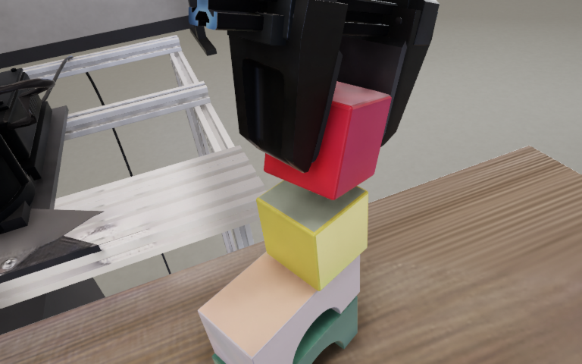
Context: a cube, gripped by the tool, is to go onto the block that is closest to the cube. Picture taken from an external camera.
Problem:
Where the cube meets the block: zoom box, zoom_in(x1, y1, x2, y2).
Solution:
zoom_in(200, 60, 410, 270)
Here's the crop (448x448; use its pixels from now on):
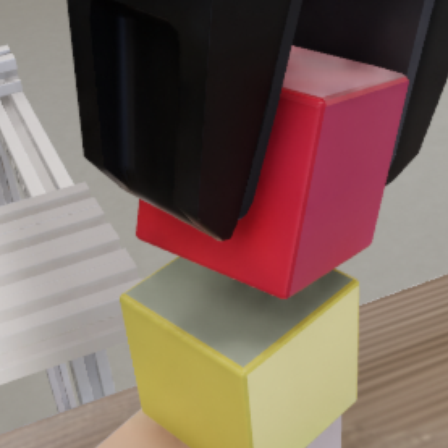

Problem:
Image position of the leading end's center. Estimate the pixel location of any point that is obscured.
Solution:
(256, 243)

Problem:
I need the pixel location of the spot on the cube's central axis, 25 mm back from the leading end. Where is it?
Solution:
(281, 95)

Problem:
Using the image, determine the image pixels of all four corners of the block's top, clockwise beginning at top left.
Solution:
(115, 294), (233, 215), (363, 278), (242, 375)

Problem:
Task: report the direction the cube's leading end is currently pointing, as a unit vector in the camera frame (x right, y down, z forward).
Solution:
[-0.12, 0.90, 0.42]

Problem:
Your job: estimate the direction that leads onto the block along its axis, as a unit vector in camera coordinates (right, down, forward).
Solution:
[0.10, 0.79, 0.61]

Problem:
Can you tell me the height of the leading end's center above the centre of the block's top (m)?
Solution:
0.0068 m

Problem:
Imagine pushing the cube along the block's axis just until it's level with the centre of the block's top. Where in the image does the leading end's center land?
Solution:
(259, 275)

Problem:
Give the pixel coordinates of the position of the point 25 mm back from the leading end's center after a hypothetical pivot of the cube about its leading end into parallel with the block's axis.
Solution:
(247, 108)

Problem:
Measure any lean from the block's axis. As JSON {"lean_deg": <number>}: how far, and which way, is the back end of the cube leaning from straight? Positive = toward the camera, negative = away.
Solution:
{"lean_deg": -12.7}

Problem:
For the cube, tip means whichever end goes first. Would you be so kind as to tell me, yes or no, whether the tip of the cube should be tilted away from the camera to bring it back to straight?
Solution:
Yes

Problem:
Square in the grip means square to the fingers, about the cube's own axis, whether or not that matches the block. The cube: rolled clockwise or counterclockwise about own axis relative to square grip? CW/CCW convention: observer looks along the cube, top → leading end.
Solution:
Counterclockwise

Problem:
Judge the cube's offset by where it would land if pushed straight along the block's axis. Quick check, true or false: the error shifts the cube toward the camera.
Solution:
False

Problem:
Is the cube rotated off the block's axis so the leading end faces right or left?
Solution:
Left

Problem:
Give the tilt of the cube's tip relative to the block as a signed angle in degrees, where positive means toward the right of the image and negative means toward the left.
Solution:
-12.6°

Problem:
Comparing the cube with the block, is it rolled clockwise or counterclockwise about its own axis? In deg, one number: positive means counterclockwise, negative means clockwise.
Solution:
10.0

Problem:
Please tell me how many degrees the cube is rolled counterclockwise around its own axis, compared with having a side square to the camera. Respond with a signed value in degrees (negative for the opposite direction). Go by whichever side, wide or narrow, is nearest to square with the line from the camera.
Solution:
-28.0
